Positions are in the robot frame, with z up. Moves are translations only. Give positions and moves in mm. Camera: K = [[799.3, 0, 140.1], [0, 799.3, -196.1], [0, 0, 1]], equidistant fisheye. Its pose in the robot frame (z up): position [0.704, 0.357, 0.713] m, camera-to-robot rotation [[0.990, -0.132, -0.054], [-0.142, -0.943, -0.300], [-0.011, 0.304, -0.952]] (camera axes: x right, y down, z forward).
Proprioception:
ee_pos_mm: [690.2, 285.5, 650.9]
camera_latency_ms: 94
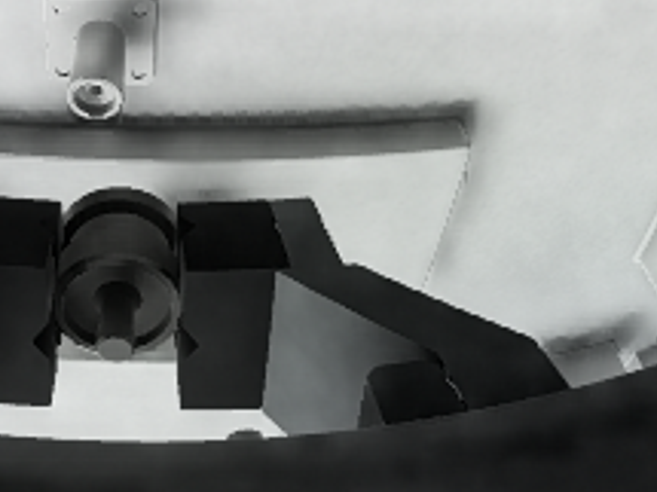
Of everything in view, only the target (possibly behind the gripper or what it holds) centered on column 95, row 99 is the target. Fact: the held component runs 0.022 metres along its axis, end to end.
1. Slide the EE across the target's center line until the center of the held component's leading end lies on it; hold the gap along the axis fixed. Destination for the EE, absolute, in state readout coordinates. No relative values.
[685.7, 285.8, 650.9]
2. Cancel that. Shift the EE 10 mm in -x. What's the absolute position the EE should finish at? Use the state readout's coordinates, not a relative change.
[680.2, 285.5, 650.9]
